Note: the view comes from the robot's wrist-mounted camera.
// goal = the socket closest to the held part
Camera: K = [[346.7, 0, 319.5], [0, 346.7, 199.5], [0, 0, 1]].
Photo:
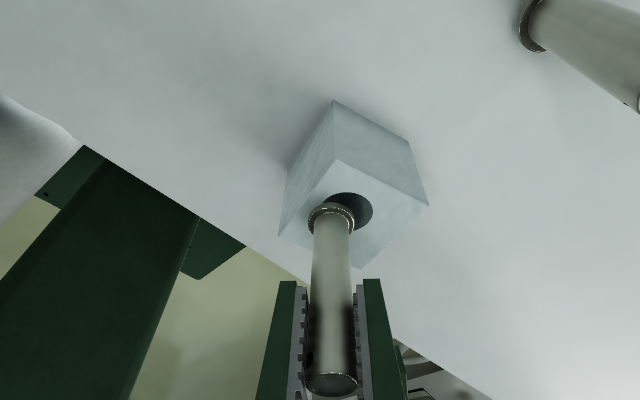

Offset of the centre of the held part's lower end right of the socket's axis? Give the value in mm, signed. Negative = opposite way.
-5.9

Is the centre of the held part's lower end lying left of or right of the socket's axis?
Left

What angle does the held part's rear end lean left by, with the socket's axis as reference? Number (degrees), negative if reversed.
0

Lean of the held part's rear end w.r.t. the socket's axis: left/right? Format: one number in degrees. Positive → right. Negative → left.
0

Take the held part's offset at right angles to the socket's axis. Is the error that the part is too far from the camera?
Yes

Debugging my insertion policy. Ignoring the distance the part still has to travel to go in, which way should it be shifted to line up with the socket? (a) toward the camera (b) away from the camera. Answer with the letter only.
a

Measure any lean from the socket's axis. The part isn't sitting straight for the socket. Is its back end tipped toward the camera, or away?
Toward

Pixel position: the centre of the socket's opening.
(345, 213)

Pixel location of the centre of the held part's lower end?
(331, 219)

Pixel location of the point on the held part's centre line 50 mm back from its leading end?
(331, 335)

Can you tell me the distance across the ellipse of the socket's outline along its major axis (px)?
54 px

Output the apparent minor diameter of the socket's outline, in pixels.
39 px

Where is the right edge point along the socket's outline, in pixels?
(372, 212)

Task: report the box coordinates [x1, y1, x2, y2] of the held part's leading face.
[308, 201, 354, 236]

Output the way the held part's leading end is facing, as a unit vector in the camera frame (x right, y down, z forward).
[0.03, -0.61, 0.79]

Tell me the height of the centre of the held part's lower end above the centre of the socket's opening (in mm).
1.4 mm

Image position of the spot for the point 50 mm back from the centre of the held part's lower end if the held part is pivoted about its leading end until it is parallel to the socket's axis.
(332, 340)

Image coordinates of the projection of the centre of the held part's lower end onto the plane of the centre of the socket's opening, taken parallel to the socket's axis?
(331, 217)

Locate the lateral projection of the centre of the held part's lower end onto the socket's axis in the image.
(345, 215)
